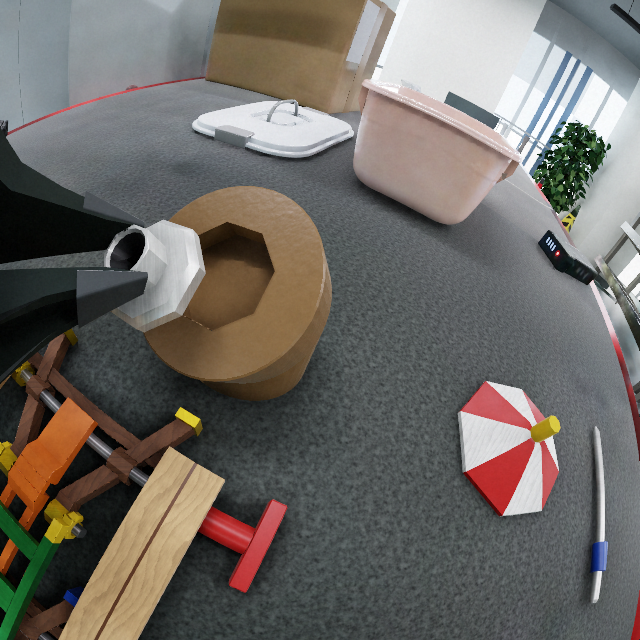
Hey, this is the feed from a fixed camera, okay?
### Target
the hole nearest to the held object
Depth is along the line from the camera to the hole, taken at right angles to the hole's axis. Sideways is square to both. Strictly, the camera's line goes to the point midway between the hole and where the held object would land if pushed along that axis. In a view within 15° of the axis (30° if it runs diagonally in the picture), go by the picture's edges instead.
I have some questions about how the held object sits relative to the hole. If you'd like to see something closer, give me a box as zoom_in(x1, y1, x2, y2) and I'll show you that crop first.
zoom_in(60, 200, 330, 470)
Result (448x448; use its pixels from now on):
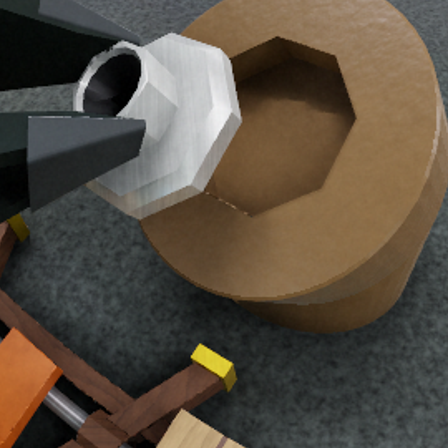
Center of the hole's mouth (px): (263, 120)
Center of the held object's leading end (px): (159, 126)
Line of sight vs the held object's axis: 44 degrees
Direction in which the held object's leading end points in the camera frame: [0.10, 0.29, 0.95]
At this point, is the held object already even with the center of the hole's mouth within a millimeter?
No
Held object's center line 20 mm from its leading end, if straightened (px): (112, 97)
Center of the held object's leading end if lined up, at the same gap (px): (230, 91)
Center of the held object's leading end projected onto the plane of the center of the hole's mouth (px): (199, 150)
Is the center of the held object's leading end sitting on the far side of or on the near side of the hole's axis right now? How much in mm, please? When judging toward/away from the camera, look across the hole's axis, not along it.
Far side, 12.9 mm
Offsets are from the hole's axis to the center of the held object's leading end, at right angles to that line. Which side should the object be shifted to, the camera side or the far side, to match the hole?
The camera side, 12.9 mm.
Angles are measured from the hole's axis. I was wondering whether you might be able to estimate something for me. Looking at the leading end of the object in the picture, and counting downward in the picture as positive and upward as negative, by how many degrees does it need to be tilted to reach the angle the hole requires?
-4°
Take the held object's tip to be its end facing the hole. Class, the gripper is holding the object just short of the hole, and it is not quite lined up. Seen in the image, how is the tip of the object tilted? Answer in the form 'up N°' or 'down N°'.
down 4°
